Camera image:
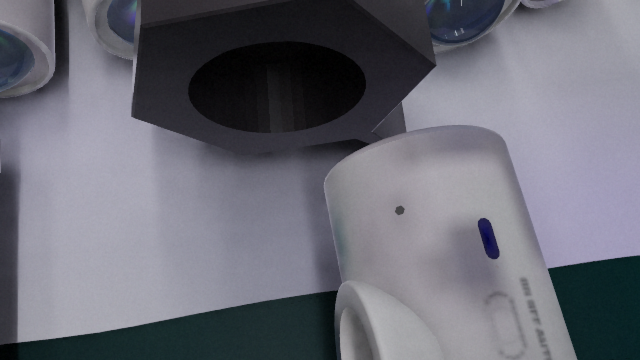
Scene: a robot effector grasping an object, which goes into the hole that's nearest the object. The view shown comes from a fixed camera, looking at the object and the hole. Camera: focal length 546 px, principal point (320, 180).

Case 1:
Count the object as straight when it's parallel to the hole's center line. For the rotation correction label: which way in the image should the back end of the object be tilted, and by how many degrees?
Left, 5°
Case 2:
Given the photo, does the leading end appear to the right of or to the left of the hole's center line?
Right
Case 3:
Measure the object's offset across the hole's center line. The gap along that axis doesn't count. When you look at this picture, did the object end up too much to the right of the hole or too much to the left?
right
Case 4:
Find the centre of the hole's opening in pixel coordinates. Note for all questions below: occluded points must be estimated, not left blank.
(278, 93)
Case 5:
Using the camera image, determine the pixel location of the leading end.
(412, 165)
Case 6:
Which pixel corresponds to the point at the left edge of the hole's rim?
(192, 104)
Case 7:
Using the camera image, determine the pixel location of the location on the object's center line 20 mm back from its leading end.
(430, 238)
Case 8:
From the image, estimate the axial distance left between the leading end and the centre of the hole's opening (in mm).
25
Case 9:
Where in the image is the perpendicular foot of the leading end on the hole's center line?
(284, 176)
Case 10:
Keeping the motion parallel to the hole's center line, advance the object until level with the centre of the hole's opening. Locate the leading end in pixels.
(398, 84)
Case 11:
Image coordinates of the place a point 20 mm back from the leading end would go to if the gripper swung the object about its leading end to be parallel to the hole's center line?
(424, 239)
